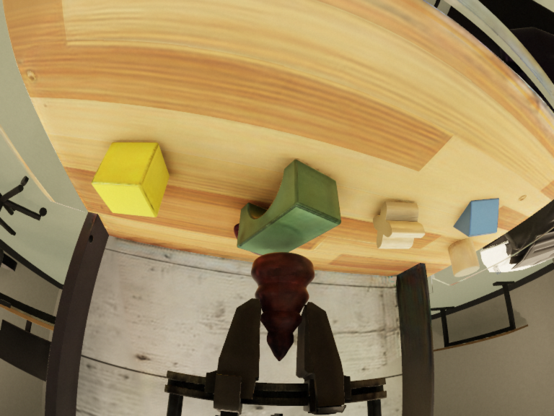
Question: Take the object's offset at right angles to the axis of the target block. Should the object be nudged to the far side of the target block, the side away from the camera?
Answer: No
